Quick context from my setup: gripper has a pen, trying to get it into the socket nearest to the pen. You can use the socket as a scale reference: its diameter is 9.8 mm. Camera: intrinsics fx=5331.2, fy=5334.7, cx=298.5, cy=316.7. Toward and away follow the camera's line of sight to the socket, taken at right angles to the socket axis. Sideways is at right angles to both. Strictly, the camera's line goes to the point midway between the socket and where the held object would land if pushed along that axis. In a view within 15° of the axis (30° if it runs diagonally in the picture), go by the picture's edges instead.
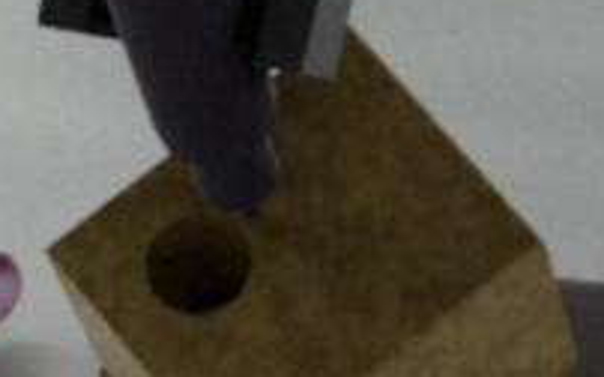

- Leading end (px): [250, 214]
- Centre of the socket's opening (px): [198, 263]
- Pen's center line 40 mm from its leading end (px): [179, 4]
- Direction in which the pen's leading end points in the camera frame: [0.14, 0.42, 0.90]
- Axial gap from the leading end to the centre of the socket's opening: 1.0 mm
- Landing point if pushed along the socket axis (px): [252, 218]
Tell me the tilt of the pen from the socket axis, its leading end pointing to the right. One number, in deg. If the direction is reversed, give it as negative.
-1
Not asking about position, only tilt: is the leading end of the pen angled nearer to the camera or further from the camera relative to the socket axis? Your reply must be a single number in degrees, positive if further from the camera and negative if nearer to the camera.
-1
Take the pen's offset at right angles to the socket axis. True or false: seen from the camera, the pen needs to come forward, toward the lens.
True
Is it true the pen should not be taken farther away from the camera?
Yes
